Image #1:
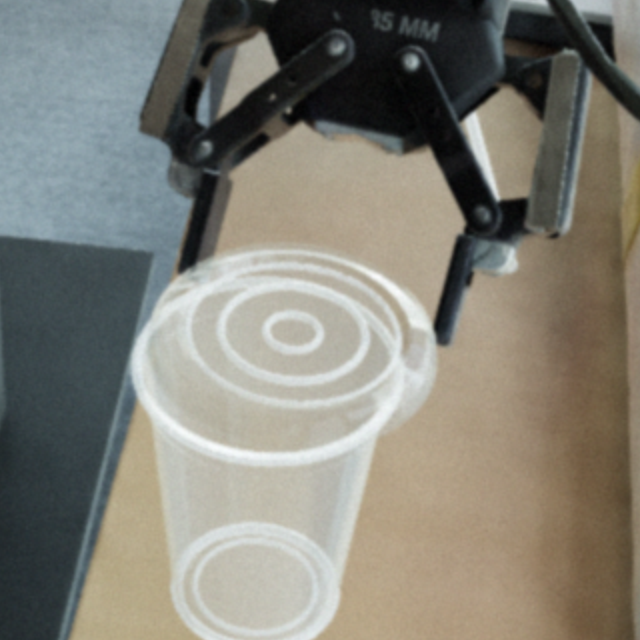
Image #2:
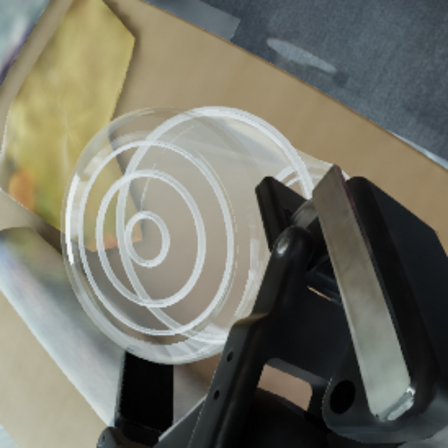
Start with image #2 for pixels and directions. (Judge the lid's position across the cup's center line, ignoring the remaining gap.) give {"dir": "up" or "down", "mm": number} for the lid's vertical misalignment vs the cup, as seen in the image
{"dir": "down", "mm": 1.8}
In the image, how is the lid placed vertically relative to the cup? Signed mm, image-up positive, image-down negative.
-1.8 mm
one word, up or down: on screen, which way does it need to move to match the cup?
up
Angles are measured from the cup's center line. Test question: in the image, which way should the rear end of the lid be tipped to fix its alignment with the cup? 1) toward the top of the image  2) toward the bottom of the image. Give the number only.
1
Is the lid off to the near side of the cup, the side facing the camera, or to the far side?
far
